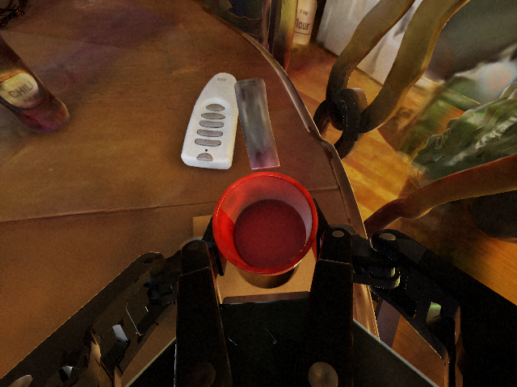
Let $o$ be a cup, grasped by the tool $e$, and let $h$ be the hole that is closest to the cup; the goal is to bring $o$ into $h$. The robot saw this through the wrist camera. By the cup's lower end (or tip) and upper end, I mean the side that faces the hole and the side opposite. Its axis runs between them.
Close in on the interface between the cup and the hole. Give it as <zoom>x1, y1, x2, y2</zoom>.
<zoom>200, 170, 350, 320</zoom>
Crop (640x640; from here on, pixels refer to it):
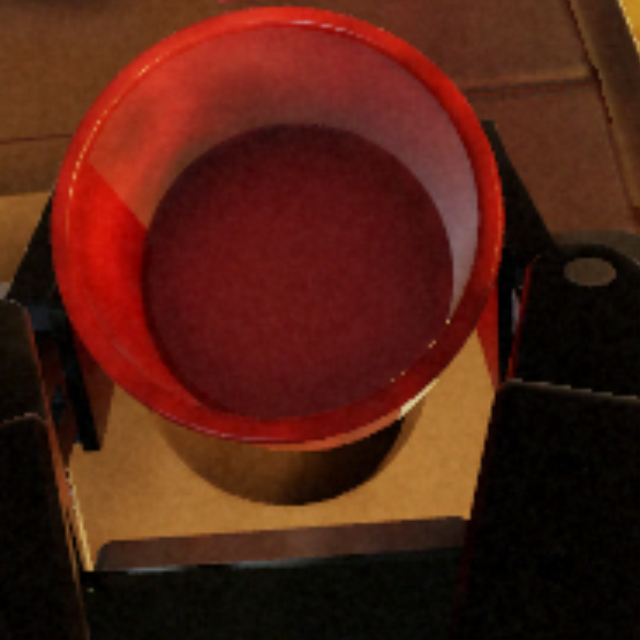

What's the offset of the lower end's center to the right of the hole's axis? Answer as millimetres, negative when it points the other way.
-1

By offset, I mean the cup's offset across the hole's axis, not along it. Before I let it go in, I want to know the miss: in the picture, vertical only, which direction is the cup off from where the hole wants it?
Up

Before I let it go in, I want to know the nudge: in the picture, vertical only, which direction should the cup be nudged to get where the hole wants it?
Down

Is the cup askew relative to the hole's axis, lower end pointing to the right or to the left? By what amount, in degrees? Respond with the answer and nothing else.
right, 10 degrees

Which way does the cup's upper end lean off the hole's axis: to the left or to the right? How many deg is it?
left, 10 degrees

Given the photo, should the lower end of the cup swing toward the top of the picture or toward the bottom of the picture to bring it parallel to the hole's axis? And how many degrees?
down, 4 degrees
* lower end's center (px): (294, 273)
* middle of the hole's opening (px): (284, 349)
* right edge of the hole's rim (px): (429, 350)
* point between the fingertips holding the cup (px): (287, 193)
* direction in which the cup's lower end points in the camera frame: [0.12, 0.39, 0.91]
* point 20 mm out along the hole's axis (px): (294, 322)
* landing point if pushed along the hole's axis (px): (277, 330)
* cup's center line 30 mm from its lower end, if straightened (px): (316, 201)
